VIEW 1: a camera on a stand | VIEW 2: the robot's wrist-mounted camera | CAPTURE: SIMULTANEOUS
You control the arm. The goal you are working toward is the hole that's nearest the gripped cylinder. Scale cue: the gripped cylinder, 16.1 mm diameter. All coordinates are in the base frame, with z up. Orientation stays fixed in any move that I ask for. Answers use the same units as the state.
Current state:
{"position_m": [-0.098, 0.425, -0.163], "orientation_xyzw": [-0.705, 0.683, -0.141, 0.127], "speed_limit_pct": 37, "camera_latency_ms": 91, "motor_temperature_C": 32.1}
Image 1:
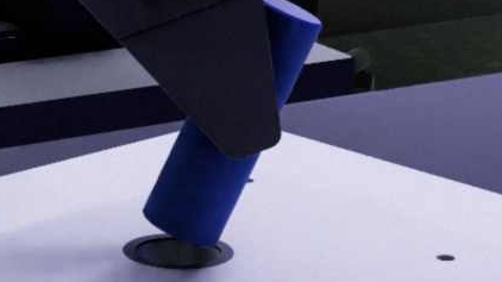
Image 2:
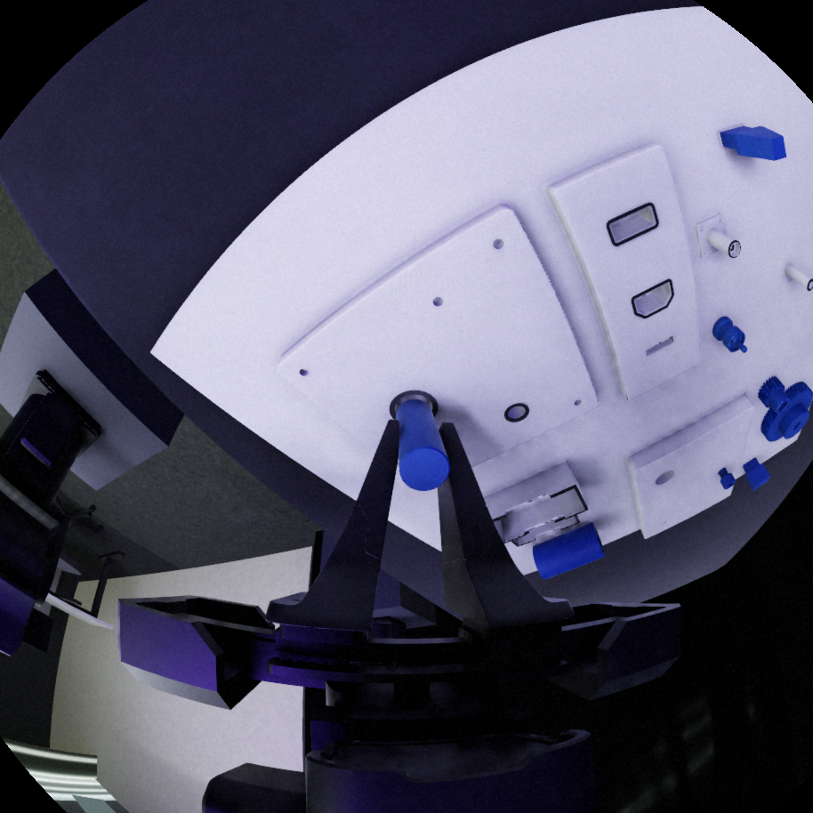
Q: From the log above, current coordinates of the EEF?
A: [-0.098, 0.425, -0.163]

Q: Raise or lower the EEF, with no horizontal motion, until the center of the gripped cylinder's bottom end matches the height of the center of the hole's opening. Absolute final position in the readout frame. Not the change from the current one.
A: [-0.098, 0.425, -0.167]
